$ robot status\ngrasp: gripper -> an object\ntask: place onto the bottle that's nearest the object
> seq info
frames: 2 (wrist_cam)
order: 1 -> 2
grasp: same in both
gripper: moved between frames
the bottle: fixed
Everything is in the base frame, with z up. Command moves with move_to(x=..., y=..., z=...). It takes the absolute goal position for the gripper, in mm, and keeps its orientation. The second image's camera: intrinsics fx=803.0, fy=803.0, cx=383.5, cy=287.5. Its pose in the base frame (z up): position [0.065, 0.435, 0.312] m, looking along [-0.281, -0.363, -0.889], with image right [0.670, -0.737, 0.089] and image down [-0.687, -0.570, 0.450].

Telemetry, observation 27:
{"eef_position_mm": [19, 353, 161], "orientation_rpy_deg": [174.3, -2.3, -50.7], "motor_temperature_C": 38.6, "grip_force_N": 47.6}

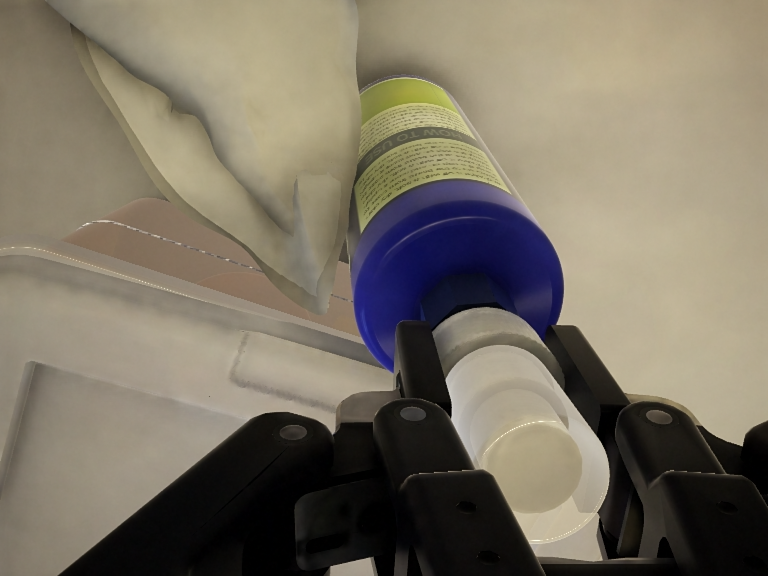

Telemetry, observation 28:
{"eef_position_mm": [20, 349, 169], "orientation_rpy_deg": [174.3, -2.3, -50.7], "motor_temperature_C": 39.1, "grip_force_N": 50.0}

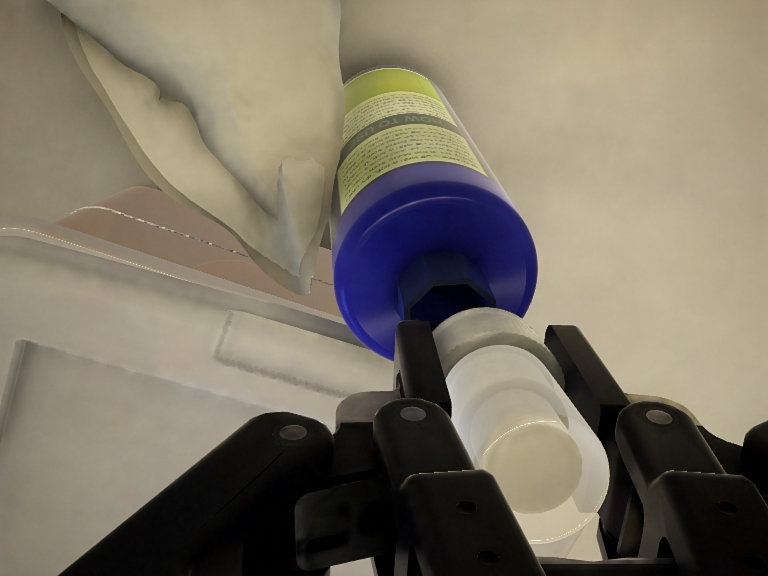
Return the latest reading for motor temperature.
39.1 C

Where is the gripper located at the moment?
[20, 349, 169]
